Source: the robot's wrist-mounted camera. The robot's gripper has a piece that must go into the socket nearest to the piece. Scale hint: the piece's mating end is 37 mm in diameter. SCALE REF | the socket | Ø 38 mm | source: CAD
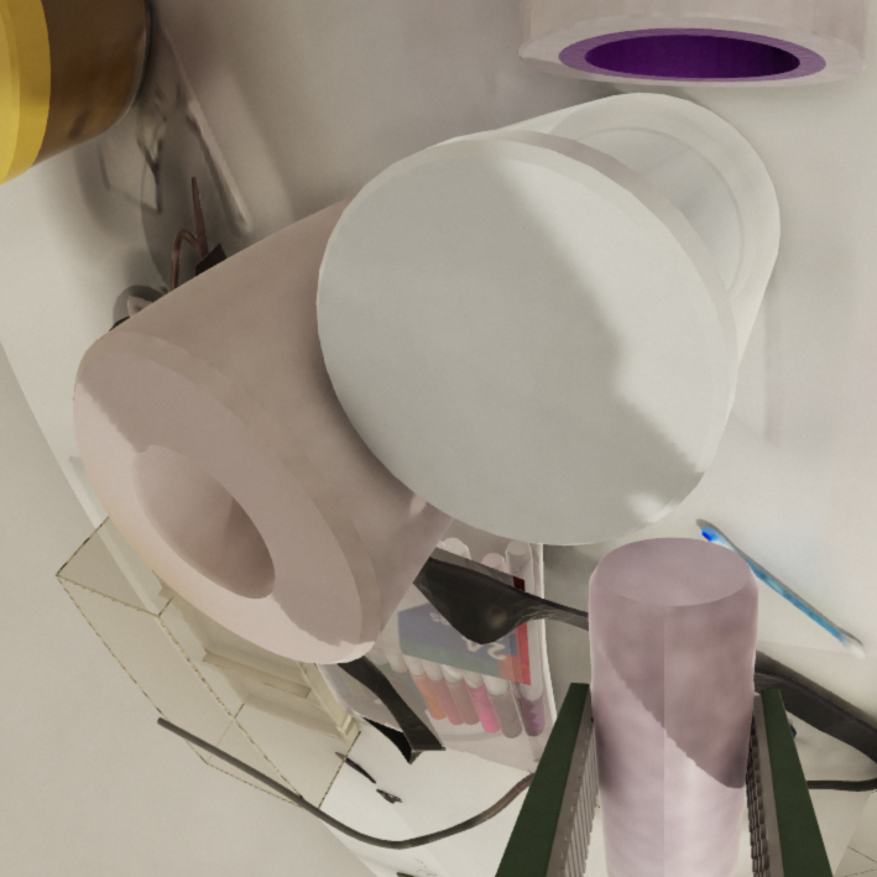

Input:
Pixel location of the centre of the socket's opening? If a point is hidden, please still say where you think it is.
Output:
(692, 59)
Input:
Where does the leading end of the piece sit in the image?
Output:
(674, 568)
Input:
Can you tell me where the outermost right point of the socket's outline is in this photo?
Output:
(799, 66)
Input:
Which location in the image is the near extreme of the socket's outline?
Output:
(693, 35)
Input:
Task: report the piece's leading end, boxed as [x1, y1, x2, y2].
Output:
[593, 535, 754, 608]
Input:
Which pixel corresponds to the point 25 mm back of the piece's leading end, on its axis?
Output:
(672, 666)
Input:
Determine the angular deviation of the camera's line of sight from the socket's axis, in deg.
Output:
78°
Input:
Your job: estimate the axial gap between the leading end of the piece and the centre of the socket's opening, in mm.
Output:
101.1 mm
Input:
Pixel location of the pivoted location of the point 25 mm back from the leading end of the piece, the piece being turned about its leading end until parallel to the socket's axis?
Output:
(672, 661)
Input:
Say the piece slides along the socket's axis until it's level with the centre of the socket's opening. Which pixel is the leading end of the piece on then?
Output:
(687, 54)
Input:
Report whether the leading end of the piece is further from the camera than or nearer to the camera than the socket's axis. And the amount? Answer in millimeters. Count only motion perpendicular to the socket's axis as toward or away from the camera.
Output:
nearer, 4.1 mm
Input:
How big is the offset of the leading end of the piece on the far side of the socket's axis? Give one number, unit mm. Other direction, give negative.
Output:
-4.1
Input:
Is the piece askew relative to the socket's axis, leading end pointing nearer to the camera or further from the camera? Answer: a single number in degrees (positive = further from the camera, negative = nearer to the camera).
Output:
+4
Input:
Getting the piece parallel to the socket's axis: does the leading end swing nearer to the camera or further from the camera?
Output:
nearer
